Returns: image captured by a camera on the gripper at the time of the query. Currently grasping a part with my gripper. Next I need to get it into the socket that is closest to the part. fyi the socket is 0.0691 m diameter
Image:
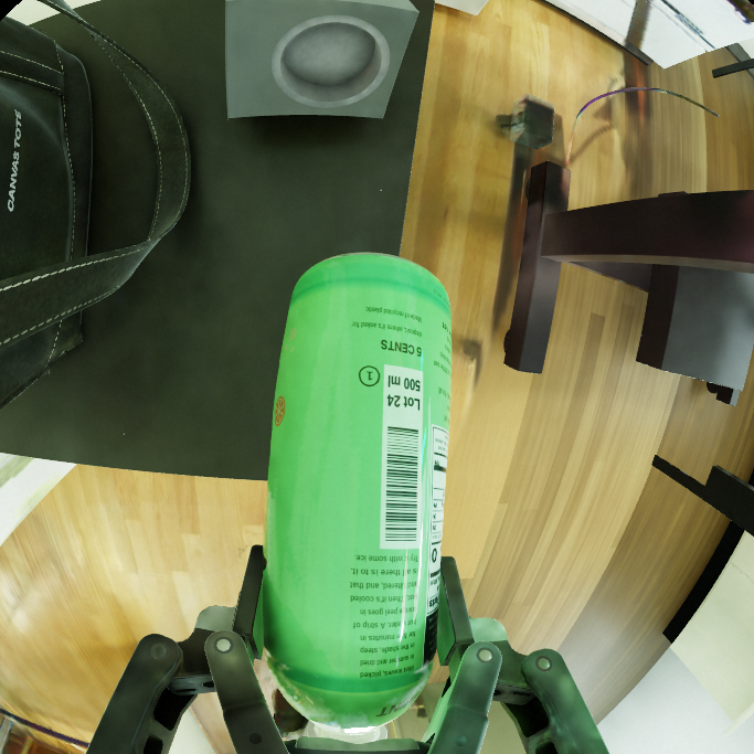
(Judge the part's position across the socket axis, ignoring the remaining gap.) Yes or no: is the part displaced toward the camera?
No
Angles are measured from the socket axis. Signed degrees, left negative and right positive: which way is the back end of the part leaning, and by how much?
-12.6°
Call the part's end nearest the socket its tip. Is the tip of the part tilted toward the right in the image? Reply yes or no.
yes
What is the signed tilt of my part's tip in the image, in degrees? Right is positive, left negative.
12.6°
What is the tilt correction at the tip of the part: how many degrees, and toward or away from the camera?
2.8° toward the camera
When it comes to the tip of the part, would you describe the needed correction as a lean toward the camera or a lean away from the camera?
Toward
